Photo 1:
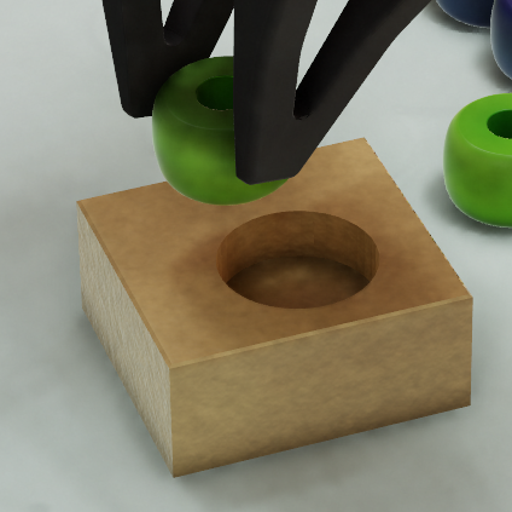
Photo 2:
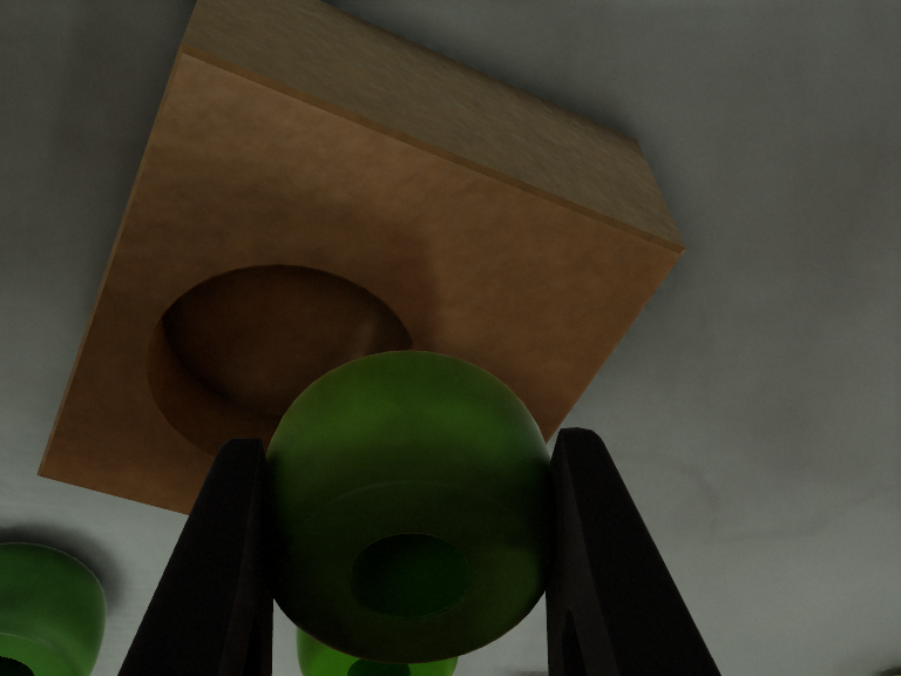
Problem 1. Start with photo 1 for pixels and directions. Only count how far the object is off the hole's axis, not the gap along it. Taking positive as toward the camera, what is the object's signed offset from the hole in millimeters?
-7.1 mm
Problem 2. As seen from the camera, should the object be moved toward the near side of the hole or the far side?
near
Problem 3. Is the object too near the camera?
No
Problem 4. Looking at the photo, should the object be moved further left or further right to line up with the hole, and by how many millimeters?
Further right, 12.9 mm
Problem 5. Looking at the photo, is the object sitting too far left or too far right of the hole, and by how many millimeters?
Too far left, 12.9 mm
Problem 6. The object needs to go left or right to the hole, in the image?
Right
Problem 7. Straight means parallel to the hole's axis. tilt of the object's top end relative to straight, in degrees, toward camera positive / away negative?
+3.6°
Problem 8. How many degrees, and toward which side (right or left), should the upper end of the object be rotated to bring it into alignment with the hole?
2.5° to the right
